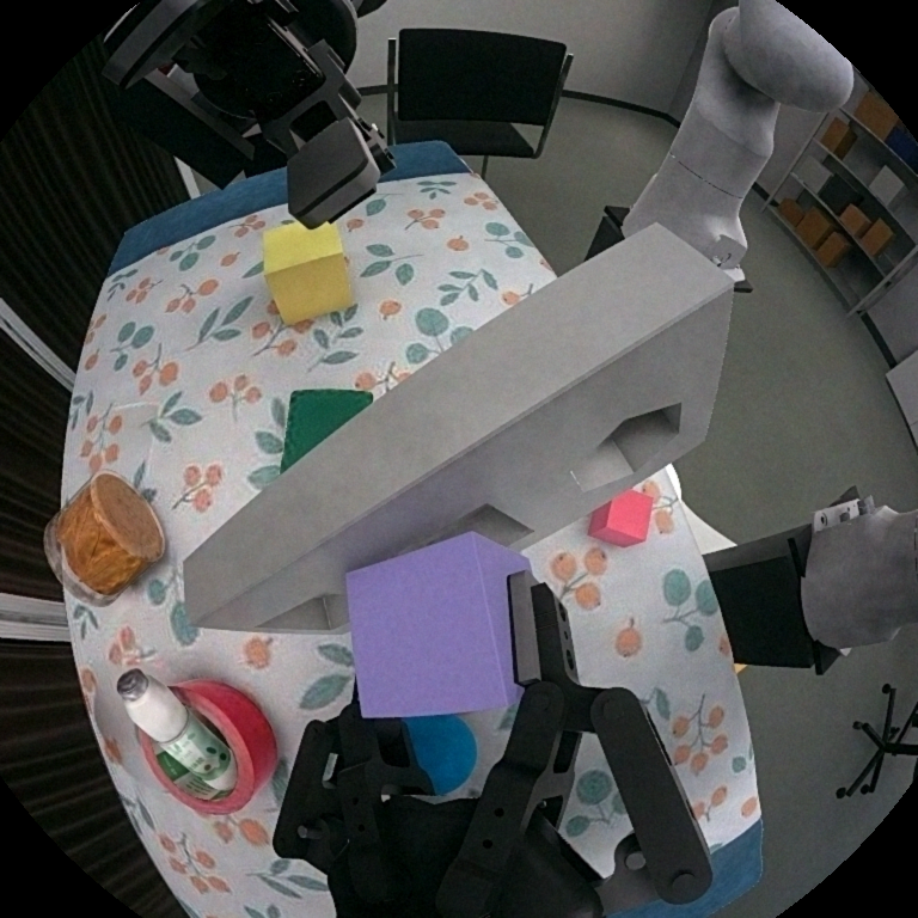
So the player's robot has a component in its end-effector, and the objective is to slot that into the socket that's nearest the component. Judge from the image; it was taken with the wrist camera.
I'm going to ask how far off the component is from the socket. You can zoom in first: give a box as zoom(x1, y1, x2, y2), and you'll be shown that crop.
zoom(240, 440, 600, 800)
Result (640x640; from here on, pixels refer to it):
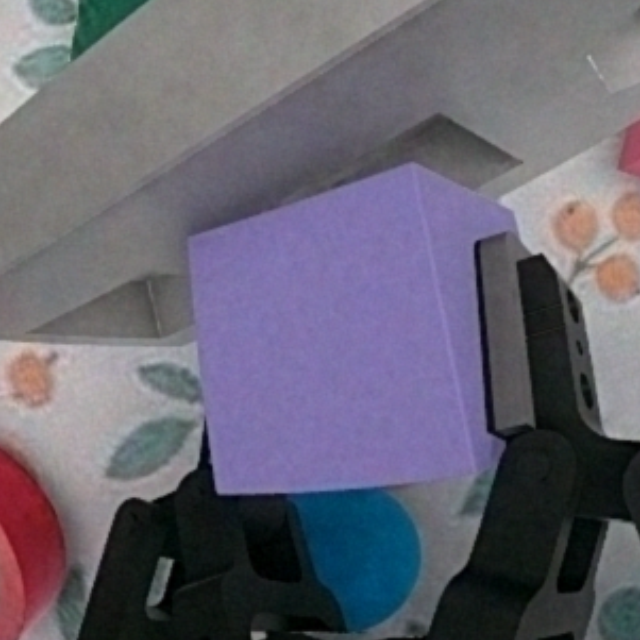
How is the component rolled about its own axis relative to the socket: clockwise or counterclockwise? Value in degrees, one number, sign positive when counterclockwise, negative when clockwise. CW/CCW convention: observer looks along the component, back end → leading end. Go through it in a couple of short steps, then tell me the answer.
Across its leading end, its midline runs from (265, 254) to (471, 189)
Matched to the socket, that would run from (265, 254) to (472, 189)
So it's rolled about 0°
So: 0
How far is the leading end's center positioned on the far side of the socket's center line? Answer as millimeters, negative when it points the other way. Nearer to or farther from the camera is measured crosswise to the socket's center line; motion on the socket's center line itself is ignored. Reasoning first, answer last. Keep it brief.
Leading end at (360, 225), socket at (385, 197)
Gap along the axis ≈ 5.5 mm
Pushed straight in, it lands at (352, 202)
Its miss has a component of 6.6 px closer to the camera
Scale that way ≈ 1.5 px/mm
Offset = 6.6 / 1.5 = 4.4 mm
So: -4.4
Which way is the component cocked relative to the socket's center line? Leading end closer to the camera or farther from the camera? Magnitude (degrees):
Closer, 1°
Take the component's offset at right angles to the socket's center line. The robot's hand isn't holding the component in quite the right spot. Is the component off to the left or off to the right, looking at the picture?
It's off to the left.
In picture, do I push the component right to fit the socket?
Yes
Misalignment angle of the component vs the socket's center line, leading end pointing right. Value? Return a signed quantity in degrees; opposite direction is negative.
10
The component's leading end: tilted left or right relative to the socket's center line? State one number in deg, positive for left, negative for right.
-10
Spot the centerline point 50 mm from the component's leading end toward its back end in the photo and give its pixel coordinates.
(404, 467)
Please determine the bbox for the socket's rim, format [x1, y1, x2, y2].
[220, 112, 523, 252]
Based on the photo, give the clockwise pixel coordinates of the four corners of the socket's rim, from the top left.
(220, 232), (438, 112), (523, 162), (350, 252)
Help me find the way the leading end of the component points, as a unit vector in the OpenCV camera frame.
[-0.17, -0.84, 0.51]
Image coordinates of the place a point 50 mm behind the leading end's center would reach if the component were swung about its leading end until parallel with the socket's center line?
(447, 456)
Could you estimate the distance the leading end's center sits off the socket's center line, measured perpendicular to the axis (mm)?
8.2 mm
